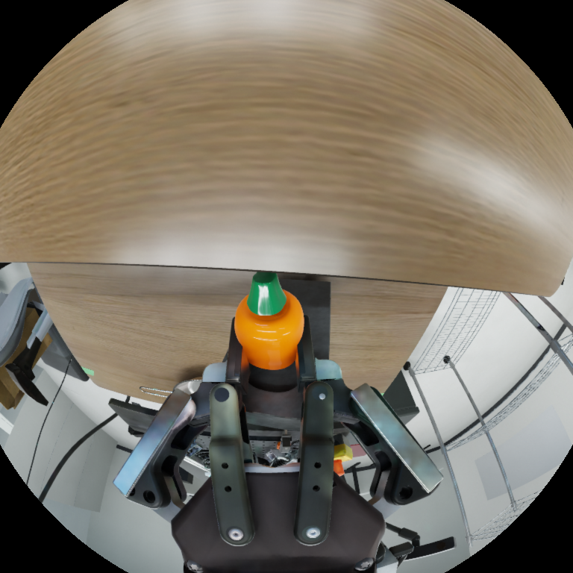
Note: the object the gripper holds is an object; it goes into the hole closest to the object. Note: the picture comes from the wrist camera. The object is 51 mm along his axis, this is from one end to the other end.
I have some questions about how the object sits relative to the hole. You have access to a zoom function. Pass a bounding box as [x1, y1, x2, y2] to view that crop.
[190, 260, 410, 480]
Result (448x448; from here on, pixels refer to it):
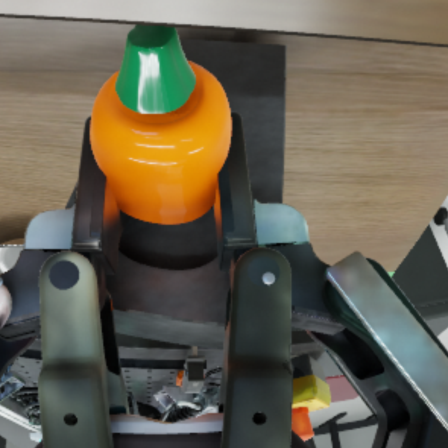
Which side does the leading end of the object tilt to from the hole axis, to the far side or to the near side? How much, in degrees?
12° to the far side
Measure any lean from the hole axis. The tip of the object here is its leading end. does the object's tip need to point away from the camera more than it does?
no
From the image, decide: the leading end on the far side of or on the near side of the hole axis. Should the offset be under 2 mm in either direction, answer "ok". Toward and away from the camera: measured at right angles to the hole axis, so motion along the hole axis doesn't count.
Far side
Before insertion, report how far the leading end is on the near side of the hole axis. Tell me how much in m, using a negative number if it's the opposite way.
-0.0028
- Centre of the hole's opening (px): (172, 220)
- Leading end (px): (165, 175)
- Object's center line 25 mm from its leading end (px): (158, 121)
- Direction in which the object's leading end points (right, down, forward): [0.01, 0.71, 0.70]
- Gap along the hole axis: 0.0171 m
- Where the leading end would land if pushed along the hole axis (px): (170, 212)
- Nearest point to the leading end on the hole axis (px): (167, 183)
